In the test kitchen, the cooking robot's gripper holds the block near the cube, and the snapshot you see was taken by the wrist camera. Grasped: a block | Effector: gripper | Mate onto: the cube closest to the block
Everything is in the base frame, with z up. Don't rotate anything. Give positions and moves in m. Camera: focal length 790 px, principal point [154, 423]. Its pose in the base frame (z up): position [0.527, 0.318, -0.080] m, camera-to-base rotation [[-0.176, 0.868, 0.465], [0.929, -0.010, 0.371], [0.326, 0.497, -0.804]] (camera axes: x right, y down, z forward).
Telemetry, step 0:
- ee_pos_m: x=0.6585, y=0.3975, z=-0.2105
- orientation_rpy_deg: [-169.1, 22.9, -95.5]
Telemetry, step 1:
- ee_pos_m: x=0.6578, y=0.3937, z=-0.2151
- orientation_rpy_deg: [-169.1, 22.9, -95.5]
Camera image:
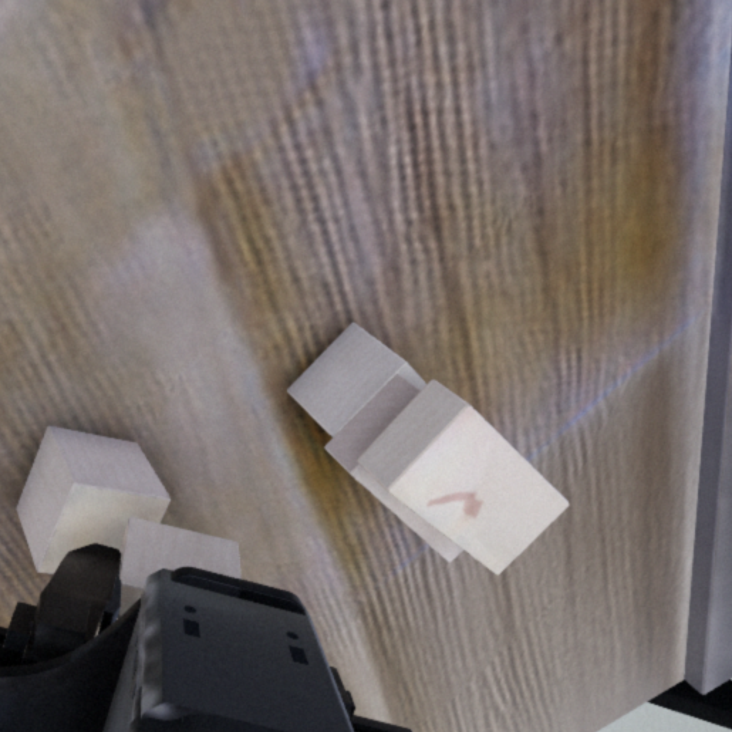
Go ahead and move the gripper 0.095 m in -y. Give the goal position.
x=0.6578, y=0.2987, z=-0.2151
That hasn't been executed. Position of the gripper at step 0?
x=0.6585, y=0.3975, z=-0.2105
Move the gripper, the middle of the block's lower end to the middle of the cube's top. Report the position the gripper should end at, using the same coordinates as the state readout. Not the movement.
x=0.6562, y=0.3796, z=-0.2299
